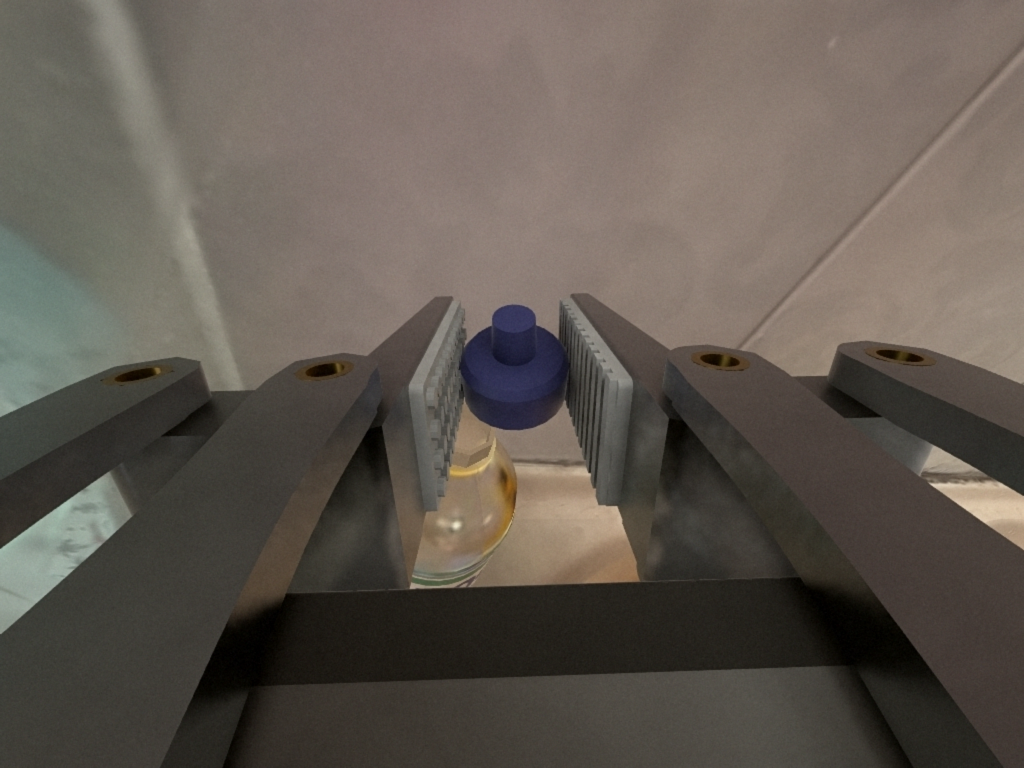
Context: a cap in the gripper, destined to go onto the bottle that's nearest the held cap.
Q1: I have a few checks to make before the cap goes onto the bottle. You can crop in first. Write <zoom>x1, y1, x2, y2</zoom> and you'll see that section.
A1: <zoom>340, 240, 630, 530</zoom>
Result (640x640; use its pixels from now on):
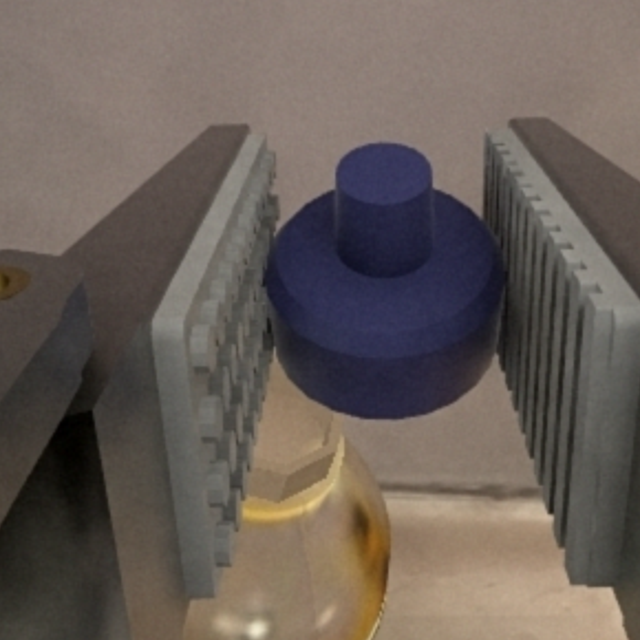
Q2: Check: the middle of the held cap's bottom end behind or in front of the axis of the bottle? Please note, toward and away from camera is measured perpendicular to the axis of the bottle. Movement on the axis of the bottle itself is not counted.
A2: in front
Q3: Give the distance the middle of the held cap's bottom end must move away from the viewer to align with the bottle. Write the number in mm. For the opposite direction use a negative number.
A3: 1.4
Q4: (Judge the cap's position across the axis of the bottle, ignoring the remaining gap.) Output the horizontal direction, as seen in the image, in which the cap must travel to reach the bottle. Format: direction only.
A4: left
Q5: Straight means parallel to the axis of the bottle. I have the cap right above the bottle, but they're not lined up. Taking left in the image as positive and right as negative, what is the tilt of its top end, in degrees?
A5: 14.9°
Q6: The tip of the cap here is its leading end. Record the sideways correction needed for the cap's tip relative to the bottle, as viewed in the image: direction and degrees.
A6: Left, 14.9°
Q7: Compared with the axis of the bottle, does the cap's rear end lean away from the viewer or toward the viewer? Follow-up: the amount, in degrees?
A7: 4.2° toward
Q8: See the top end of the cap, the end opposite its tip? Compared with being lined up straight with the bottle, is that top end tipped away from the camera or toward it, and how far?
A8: Toward the camera, 4.2 degrees.
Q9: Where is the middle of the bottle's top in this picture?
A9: (274, 409)
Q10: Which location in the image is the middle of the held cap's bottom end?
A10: (385, 327)
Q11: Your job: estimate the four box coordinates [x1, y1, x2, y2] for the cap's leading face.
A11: [272, 249, 498, 420]
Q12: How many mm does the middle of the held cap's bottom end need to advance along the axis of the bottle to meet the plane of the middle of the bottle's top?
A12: 22.8 mm
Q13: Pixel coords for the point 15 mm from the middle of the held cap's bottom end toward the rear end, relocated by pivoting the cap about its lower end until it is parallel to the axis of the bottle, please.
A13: (424, 230)
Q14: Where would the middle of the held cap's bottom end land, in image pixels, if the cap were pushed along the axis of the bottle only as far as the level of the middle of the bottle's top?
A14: (339, 440)
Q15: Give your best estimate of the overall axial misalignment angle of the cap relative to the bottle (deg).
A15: 15.5
